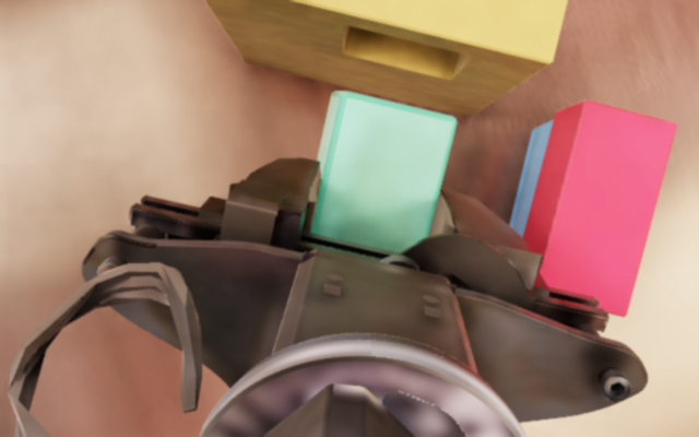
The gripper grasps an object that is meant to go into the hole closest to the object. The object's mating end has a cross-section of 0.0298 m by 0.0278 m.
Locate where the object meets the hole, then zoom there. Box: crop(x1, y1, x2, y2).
crop(300, 0, 620, 320)
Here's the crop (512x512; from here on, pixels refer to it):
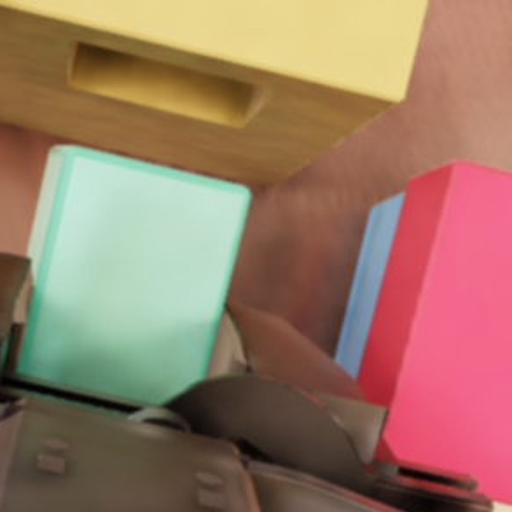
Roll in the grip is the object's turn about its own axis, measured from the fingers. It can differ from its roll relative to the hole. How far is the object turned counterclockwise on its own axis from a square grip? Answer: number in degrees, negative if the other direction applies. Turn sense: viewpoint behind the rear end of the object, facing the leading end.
-8
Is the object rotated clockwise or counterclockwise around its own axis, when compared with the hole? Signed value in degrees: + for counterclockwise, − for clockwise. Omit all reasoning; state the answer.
-8
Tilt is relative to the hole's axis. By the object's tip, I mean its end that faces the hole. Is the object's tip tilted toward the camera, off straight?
Yes.
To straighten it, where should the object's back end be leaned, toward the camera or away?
It should be leaned toward the camera.
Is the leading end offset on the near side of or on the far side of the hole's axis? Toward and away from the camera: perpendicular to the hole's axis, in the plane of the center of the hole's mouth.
Near side
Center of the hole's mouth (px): [163, 88]
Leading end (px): [146, 163]
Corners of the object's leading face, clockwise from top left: [50, 141], [67, 143], [255, 188], [211, 180]
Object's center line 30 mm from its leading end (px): [103, 340]
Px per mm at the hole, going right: 5.8
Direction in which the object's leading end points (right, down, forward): [0.23, -0.96, -0.17]
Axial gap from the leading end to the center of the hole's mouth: 14.7 mm
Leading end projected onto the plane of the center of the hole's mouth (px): [167, 75]
